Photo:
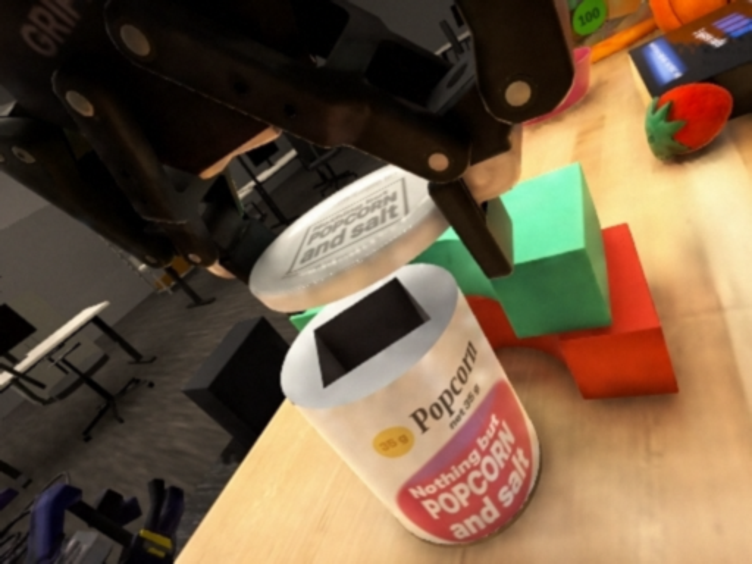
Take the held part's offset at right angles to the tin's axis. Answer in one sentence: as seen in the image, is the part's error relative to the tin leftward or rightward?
Its error is rightward.
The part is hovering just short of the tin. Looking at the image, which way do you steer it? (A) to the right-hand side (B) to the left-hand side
B
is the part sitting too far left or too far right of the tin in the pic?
too far right
